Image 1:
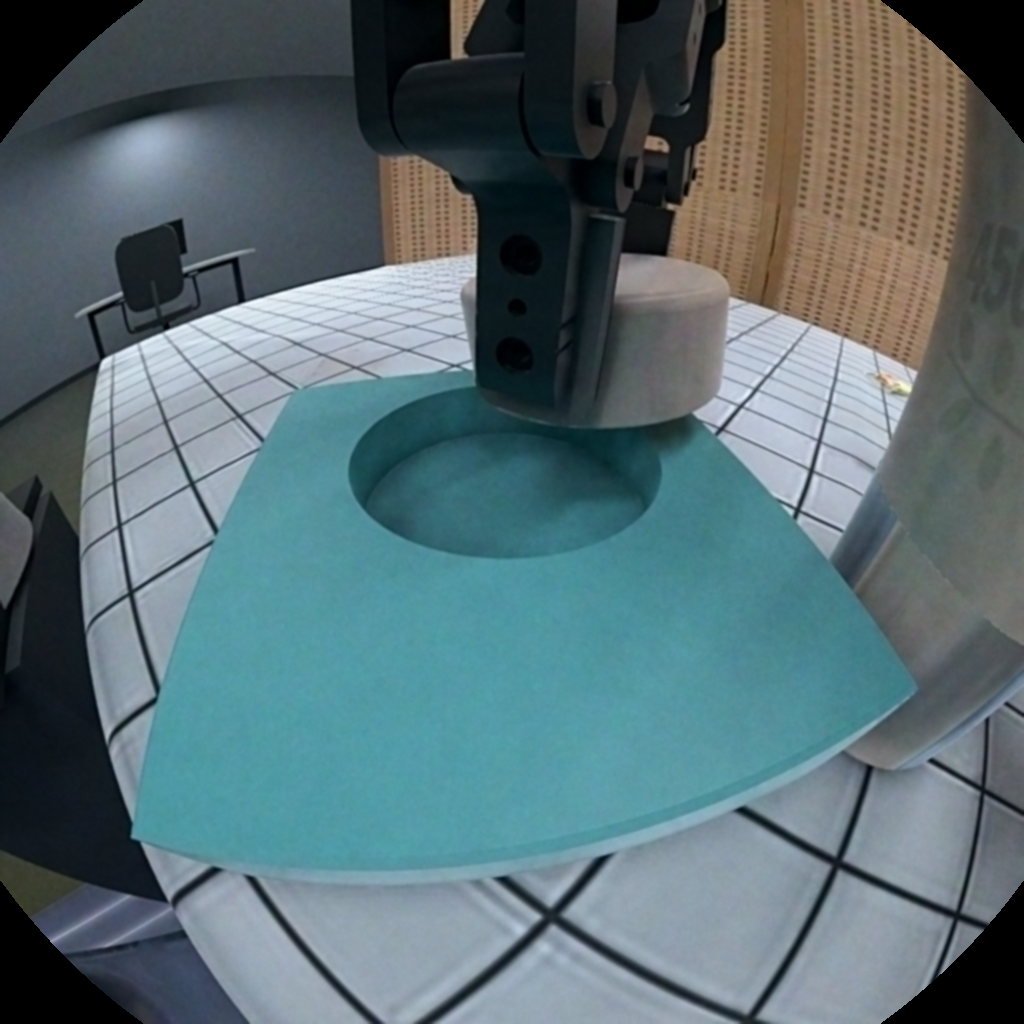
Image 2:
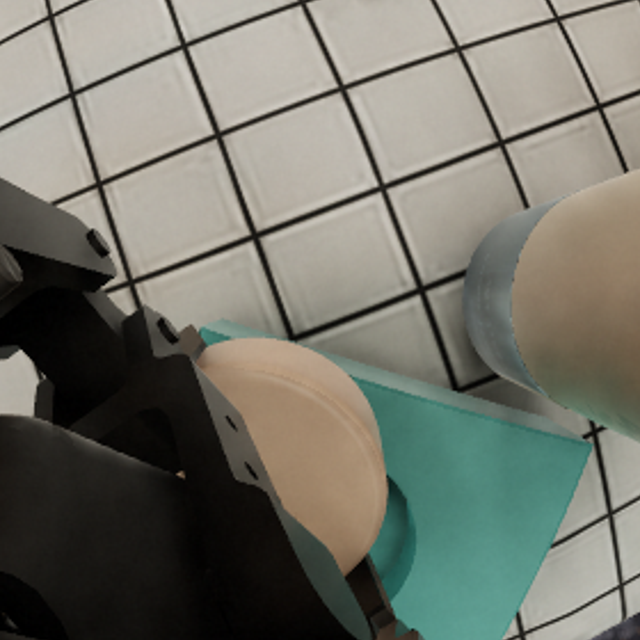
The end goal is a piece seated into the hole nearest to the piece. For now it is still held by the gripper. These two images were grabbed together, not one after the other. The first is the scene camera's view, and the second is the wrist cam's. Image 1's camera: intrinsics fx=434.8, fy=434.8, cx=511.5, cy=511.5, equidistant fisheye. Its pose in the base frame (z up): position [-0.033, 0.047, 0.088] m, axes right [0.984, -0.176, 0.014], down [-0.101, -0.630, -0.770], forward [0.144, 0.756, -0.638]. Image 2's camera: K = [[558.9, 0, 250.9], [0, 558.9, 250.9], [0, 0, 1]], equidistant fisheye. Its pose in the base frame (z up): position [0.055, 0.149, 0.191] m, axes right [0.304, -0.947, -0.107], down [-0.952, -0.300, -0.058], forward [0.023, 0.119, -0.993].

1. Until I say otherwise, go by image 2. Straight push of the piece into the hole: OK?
No. Tilt the piece's tail end 8° to the near side, pivoting on its leading end. Move the piece 15.6 mm right and 31.4 mm to the far side. Then slide it straight in.
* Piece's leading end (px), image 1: (598, 368)
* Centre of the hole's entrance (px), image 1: (505, 445)
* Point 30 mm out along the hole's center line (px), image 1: (506, 307)
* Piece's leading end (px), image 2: (259, 453)
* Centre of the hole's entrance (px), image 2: (301, 549)
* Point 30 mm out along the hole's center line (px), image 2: (298, 602)
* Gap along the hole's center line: 8.8 mm
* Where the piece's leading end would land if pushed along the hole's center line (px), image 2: (262, 444)
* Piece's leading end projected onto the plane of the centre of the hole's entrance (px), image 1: (594, 398)
